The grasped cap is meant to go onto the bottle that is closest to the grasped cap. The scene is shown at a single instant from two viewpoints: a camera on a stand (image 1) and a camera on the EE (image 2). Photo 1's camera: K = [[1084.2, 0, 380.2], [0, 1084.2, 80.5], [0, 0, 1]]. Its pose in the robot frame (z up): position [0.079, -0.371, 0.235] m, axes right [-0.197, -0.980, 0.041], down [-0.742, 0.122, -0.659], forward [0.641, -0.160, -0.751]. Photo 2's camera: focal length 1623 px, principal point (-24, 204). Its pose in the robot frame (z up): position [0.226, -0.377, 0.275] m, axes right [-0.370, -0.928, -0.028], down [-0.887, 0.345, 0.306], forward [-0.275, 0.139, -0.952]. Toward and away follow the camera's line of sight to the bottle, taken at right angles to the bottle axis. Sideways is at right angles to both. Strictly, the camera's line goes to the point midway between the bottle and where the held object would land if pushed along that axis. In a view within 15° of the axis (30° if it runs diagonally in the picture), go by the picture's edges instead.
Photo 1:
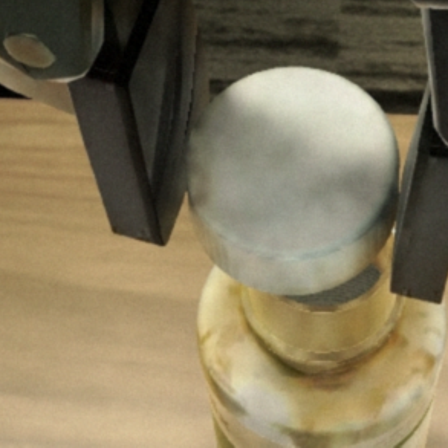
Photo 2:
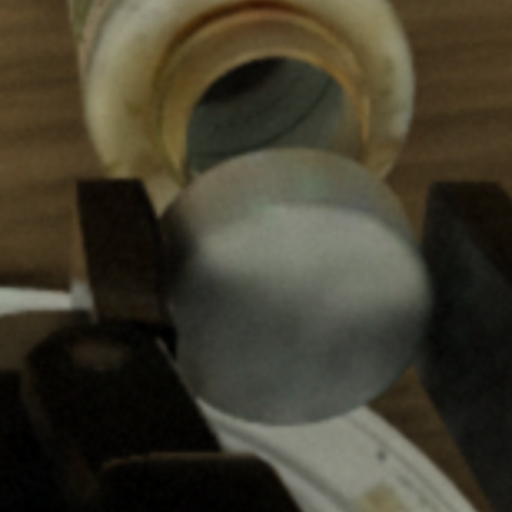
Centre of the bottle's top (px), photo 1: (323, 246)
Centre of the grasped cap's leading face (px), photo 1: (294, 196)
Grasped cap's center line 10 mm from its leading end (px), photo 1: (293, 163)
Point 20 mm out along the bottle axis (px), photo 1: (323, 168)
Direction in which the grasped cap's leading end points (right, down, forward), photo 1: [-0.06, 0.50, 0.87]
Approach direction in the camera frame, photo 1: [-0.04, 0.66, 0.75]
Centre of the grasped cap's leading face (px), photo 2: (276, 262)
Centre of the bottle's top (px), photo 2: (273, 141)
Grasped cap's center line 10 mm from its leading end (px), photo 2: (295, 314)
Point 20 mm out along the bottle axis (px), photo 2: (301, 192)
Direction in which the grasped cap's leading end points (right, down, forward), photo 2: [-0.02, -0.48, 0.87]
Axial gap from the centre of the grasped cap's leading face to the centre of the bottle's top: 2.23 cm
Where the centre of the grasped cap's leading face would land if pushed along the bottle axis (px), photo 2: (248, 198)
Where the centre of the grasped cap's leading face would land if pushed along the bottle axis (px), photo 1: (297, 282)
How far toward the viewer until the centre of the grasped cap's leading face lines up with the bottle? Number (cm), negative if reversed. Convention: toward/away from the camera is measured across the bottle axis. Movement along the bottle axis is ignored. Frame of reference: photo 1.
-0.62
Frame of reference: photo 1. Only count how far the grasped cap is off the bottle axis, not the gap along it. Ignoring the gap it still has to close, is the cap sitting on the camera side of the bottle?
Yes
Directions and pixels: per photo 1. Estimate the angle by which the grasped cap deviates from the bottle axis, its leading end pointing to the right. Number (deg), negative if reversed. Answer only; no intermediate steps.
0
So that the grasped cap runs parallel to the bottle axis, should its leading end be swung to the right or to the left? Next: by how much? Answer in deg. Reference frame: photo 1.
0 degrees
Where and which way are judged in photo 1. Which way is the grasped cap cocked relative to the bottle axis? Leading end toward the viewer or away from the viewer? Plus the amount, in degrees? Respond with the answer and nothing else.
11 degrees away
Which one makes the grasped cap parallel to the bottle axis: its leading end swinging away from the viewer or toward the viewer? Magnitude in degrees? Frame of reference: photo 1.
11 degrees toward
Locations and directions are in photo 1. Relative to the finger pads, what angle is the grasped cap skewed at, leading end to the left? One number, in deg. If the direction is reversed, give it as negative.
1
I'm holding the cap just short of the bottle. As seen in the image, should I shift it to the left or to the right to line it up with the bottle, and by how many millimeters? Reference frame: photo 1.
To the right, 4.1 mm
